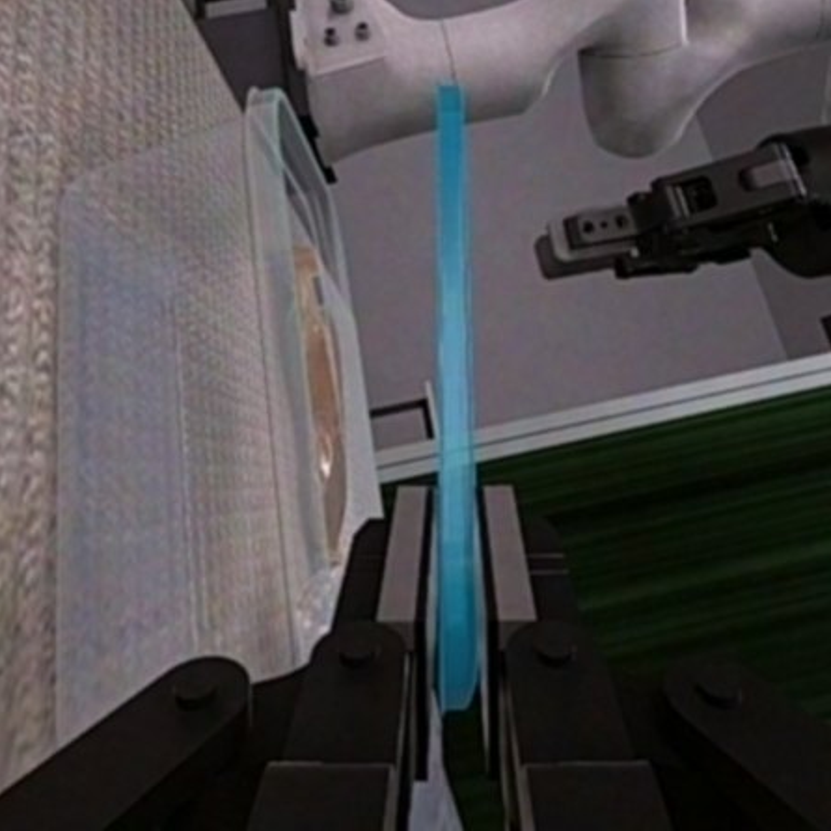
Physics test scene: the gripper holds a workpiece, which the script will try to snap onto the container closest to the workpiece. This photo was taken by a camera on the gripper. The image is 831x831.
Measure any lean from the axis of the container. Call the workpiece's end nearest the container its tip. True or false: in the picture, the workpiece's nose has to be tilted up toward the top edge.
False
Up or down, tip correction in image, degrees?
Down 10.9°
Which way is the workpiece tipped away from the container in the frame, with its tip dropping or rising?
rising
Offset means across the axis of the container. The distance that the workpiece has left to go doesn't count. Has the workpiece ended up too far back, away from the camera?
Yes
